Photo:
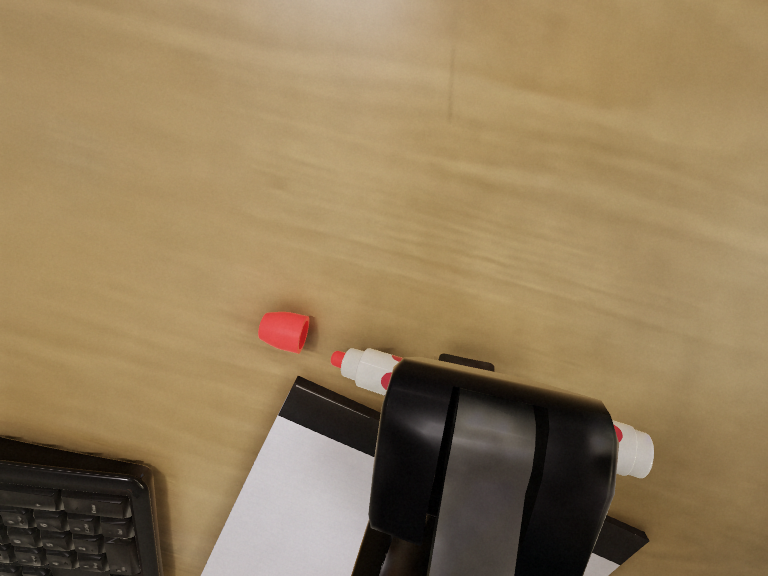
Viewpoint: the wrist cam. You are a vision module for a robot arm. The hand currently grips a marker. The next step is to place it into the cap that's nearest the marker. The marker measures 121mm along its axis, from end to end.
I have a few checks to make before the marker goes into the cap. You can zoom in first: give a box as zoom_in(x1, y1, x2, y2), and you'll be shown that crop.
zoom_in(270, 280, 430, 440)
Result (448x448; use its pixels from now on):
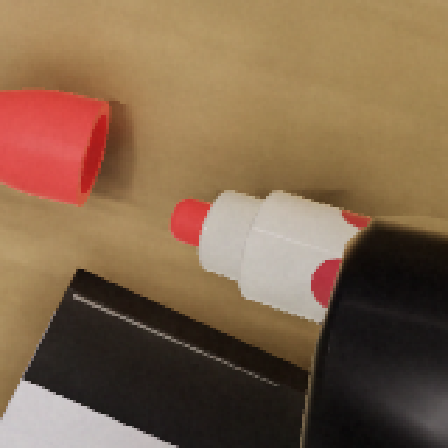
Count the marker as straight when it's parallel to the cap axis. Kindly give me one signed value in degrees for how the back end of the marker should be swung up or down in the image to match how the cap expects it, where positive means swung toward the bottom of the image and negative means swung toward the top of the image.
-4°
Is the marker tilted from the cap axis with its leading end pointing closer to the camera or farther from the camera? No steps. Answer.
farther
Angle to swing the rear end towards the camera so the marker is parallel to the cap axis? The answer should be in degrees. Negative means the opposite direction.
-18
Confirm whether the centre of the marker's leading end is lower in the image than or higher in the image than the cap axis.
lower
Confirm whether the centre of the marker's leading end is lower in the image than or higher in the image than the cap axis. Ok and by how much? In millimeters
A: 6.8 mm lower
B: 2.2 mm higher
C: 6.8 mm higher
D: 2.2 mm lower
A
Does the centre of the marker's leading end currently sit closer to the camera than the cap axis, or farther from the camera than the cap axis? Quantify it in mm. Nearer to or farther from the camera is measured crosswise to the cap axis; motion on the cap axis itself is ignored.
Can't tell exactly from this view: probably between 8.0 mm closer and 3.0 mm farther. A closer look or another angle would help.
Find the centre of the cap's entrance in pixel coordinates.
[93, 153]
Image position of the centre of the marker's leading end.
[175, 216]
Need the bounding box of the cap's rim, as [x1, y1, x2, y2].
[80, 113, 106, 194]
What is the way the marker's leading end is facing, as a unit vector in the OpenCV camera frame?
[-0.92, -0.22, 0.31]
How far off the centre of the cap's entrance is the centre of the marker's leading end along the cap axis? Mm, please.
15.7 mm
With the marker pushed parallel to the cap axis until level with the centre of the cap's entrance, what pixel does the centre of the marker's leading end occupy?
[79, 194]
